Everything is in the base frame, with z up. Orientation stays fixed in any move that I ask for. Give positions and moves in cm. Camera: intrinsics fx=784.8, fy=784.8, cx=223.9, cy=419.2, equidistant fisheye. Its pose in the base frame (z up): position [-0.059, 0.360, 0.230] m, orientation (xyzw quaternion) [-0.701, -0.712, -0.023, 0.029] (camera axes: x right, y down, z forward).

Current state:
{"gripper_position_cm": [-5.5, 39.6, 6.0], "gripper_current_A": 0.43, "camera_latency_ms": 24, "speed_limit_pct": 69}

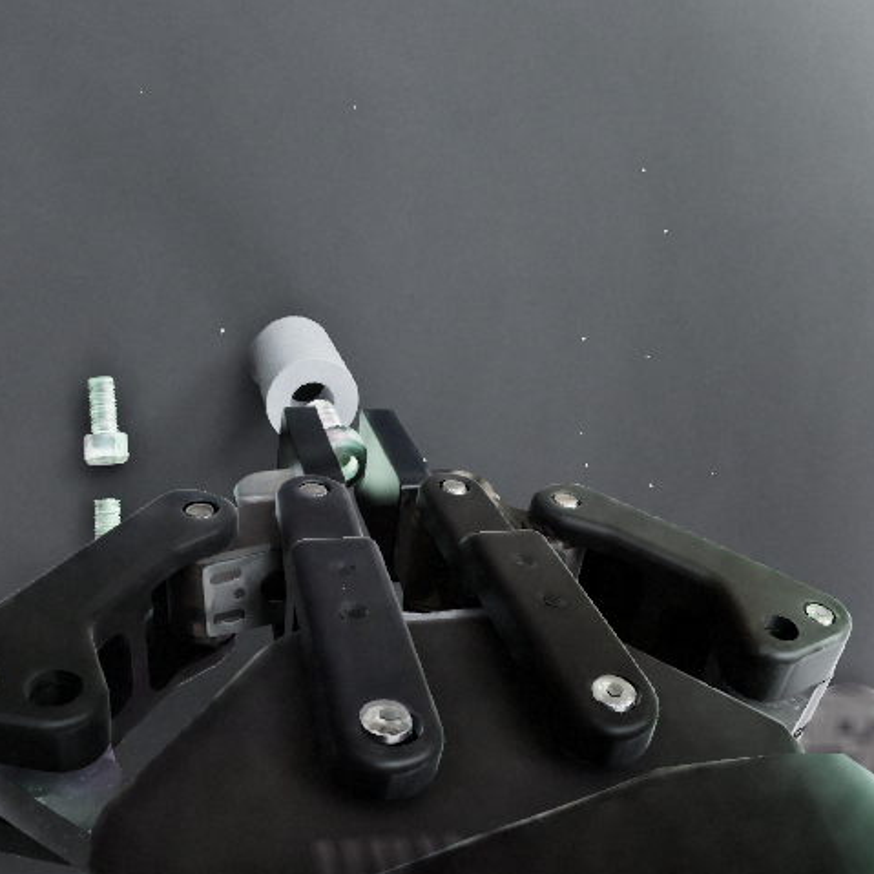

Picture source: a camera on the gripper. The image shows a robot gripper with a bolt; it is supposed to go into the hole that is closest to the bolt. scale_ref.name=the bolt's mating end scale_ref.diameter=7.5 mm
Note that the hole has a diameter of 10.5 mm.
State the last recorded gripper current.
0.43 A
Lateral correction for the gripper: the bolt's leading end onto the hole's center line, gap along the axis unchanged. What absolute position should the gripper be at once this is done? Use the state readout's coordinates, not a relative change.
[-5.7, 39.5, 6.1]
